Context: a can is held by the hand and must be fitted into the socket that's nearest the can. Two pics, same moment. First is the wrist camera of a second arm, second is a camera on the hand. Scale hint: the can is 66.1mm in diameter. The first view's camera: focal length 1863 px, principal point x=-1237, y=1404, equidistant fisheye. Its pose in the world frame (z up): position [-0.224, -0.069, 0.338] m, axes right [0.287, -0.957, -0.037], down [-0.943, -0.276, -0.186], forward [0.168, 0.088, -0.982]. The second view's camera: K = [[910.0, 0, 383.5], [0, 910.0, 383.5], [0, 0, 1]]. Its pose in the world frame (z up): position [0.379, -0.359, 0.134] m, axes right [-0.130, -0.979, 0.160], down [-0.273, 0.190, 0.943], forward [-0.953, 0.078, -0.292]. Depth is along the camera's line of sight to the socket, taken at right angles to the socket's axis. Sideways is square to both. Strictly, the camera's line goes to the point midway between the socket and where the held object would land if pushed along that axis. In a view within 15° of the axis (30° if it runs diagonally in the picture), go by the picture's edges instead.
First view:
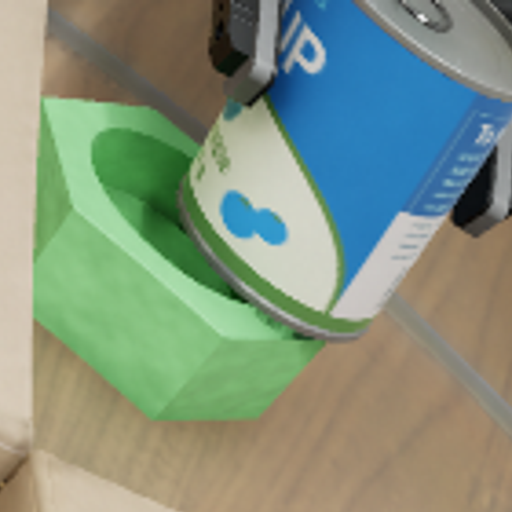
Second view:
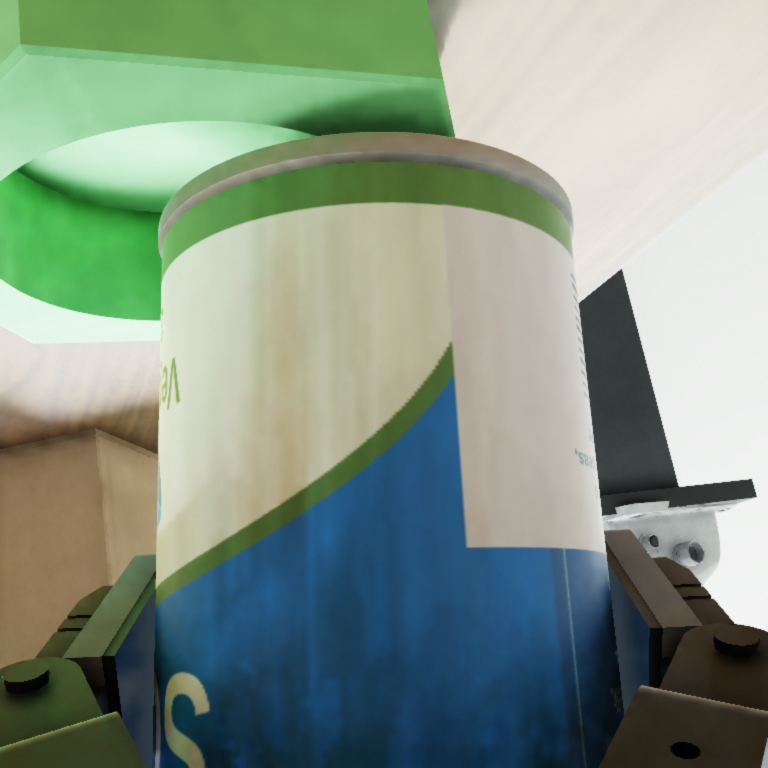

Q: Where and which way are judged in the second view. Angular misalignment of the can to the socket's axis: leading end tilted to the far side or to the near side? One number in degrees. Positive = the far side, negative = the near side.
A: -2
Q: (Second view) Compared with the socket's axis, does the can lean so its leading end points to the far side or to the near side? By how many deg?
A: Near side, 2°
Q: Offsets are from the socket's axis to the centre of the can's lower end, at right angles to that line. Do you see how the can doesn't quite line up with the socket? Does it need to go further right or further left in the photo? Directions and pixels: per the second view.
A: It needs to go further left.
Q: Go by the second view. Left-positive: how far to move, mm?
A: 27.5 mm
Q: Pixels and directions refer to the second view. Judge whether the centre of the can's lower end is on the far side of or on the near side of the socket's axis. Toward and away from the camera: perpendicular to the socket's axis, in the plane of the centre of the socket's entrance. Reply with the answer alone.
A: Near side
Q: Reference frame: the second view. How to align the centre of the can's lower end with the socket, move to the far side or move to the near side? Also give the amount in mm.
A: Far side, 2.0 mm
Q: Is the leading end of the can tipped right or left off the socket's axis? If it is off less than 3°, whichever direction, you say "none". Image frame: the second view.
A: Right
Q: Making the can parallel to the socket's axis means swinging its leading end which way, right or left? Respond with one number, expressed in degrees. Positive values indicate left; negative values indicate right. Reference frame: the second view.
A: +6
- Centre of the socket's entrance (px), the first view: x=189, y=214
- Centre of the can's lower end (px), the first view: x=275, y=254
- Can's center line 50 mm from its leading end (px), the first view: x=349, y=135
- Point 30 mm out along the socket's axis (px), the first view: x=241, y=146
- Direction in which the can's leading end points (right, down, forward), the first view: [0.15, 0.20, 0.97]
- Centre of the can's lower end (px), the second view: x=366, y=238
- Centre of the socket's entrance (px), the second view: x=196, y=240
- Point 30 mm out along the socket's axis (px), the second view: x=216, y=414
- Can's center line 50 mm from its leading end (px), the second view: x=381, y=548
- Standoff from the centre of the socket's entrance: 4.5 mm
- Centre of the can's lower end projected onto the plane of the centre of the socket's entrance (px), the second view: x=362, y=214
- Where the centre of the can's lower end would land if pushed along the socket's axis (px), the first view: x=267, y=263
